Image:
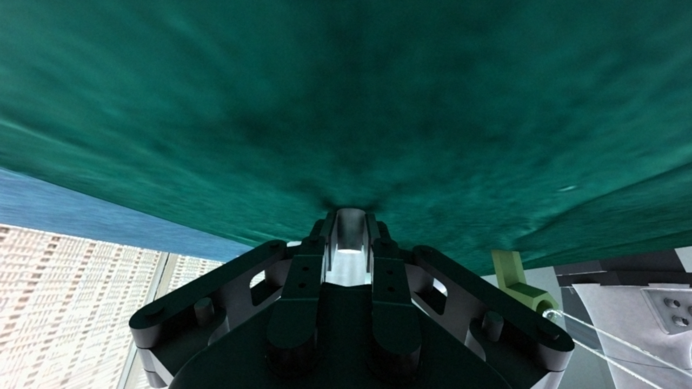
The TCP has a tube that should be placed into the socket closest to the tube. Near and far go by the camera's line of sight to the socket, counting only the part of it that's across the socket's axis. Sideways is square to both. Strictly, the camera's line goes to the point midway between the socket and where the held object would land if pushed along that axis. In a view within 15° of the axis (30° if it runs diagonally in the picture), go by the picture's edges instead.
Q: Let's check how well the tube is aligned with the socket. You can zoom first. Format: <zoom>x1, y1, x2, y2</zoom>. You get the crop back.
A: <zoom>490, 239, 640, 389</zoom>
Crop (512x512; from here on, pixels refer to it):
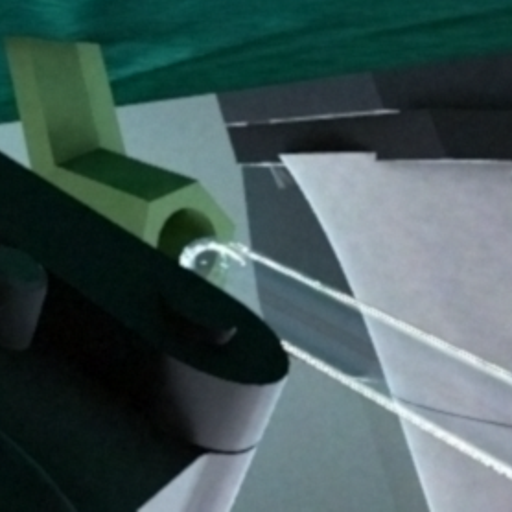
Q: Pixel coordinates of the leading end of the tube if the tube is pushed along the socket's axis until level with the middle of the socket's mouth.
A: (151, 240)
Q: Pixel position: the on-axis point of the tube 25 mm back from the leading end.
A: (295, 312)
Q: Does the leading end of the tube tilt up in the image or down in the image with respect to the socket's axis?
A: Up
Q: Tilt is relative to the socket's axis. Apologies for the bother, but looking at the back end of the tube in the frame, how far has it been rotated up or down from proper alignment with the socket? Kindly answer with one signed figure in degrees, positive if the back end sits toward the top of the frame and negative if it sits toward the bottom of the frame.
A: -5.0°
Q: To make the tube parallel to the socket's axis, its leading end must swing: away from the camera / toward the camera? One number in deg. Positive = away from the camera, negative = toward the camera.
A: -2.0
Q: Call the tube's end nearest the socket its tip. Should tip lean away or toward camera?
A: toward
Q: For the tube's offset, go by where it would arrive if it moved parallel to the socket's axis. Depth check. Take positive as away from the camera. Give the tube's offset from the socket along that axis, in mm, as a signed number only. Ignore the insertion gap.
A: -13.4
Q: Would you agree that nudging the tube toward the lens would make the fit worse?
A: Yes
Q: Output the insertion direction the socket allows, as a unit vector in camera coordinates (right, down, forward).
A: [-0.22, 0.05, 0.97]
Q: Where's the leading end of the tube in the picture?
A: (191, 257)
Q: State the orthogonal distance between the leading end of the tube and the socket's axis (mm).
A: 13.6
